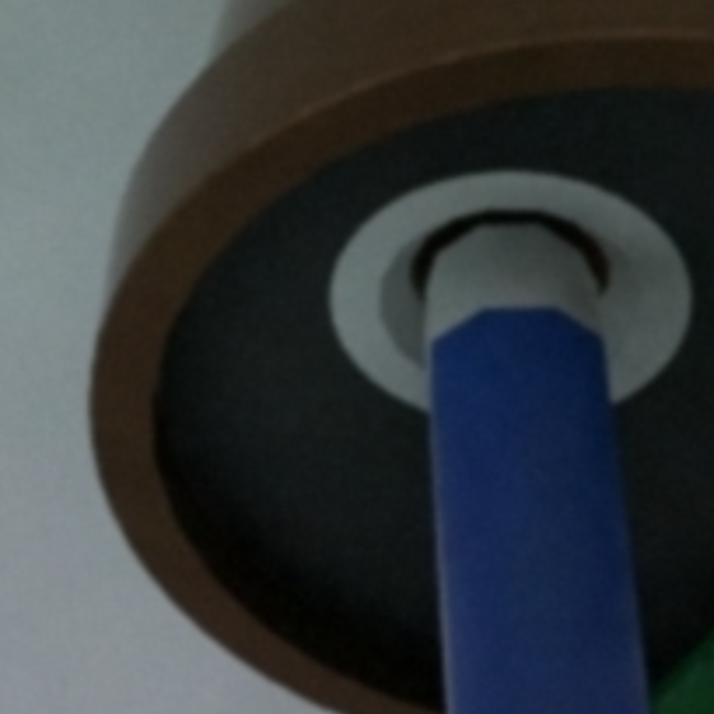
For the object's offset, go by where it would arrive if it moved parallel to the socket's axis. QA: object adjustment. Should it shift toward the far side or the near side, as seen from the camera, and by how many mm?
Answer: Far side, 4.4 mm
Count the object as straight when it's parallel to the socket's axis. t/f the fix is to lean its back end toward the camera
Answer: true
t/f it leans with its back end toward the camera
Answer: false
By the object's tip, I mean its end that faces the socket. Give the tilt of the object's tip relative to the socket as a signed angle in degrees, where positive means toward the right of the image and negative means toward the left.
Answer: -4°
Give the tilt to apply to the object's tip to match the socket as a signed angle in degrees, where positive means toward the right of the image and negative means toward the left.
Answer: +4°
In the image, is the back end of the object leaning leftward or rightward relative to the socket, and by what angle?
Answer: Rightward, 4°
